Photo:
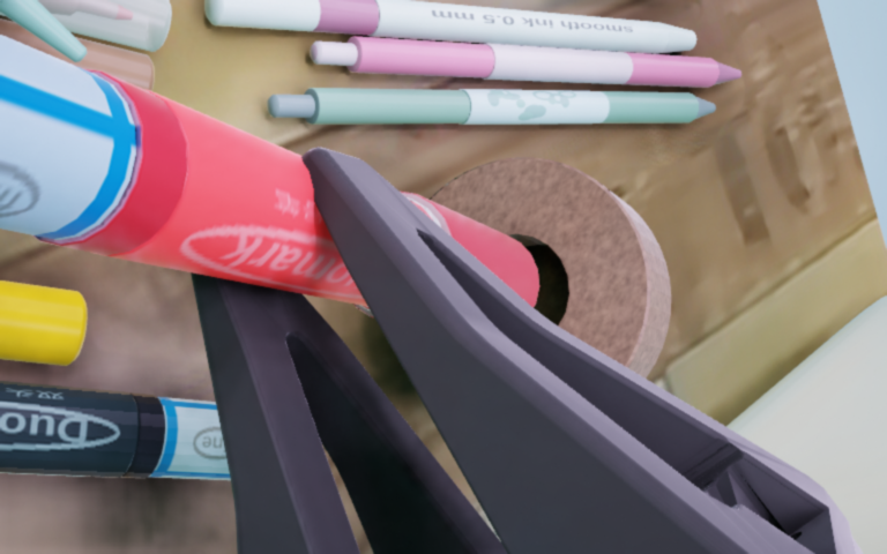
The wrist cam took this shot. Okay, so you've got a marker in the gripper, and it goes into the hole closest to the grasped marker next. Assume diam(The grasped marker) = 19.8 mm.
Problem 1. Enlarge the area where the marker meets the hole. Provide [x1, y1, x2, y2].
[360, 150, 660, 450]
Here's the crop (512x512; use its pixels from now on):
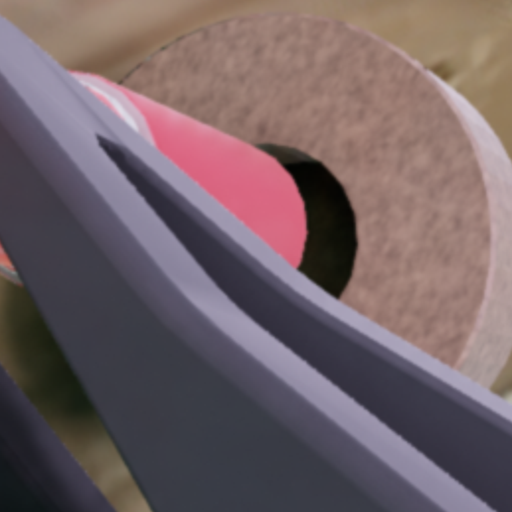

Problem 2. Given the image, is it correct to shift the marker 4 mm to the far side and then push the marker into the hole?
Yes. It's already straight, so go ahead.
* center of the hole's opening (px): (260, 242)
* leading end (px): (223, 231)
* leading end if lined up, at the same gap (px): (193, 222)
